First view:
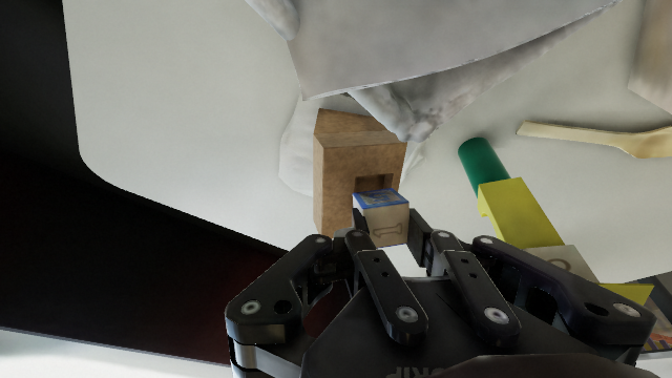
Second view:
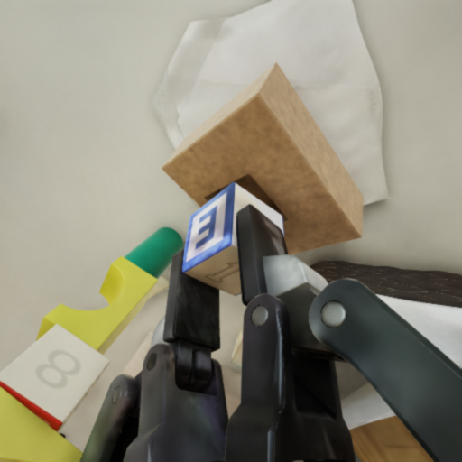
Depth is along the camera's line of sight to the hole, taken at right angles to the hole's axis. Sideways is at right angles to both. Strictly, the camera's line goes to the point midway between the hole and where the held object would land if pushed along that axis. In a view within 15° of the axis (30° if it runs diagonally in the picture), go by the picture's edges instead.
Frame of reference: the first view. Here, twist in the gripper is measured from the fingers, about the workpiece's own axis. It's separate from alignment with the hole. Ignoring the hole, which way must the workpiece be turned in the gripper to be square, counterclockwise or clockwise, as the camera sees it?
It must be turned clockwise in the gripper.
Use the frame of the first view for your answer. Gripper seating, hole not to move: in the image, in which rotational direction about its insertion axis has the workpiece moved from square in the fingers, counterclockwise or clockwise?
Counterclockwise
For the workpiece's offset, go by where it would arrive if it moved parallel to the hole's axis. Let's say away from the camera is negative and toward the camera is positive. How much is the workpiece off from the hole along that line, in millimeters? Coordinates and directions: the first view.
-2.0 mm
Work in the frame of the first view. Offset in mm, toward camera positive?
-2.0 mm
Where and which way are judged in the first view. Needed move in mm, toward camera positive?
2.0 mm
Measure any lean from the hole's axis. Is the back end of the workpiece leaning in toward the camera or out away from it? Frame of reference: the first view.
toward
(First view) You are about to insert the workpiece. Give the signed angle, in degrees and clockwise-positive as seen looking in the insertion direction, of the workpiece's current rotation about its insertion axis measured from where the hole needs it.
-5°
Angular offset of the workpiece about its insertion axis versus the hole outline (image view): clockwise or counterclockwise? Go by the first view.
counterclockwise
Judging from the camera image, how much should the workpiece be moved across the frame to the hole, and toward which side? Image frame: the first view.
7.1 mm toward the right
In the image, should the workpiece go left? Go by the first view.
No
